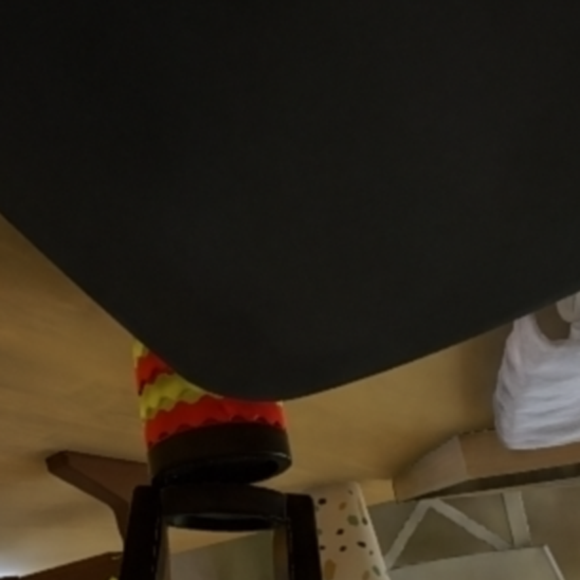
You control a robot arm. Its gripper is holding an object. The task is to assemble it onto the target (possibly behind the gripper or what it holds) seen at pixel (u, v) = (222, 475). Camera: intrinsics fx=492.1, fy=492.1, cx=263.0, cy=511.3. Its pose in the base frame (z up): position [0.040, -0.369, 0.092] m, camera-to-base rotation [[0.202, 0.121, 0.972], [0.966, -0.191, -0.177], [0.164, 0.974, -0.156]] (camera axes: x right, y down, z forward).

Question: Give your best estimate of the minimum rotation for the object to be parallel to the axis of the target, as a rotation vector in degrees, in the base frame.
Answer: [-10, 3, 0]
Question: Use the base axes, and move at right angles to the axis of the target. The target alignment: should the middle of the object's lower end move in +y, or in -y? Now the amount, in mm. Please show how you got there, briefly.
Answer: Move right ≈ 0.6 mm, along [0.25, 0.97, 0.00]
Move away from the camera ≈ -7.4 mm, along [0.97, -0.25, 0.00]
y: 0.6 × 0.97 + -7.4 × -0.25 = 2.4 mm
Answer: +y, 2.4 mm
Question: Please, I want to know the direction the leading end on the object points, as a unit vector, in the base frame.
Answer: [0.05, 0.18, -0.98]
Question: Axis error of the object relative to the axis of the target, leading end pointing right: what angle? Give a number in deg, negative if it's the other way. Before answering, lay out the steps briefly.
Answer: Leading end at (223, 497)
10 mm back along its center line: (222, 538)
If it were straight, that would be at (229, 538)
The difference has a component of 7.9 px left
At about 4.27 px/mm, that's 7.9 / 4.27 = 1.9 mm
Its tail end leans asin(1.9 / 10) = 11° that way, so its leading end points right
Answer: +11
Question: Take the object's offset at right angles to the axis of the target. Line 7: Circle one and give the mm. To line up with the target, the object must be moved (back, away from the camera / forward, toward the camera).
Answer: Forward, toward the camera, 7.4 mm
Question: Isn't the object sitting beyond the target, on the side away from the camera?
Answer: Yes
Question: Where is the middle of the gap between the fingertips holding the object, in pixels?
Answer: (222, 512)
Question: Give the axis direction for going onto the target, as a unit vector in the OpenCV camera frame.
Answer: [-0.16, -0.97, 0.16]
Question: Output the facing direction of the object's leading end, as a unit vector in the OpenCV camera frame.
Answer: [0.02, -0.98, 0.17]
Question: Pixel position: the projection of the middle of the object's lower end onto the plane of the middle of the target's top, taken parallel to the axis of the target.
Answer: (221, 483)
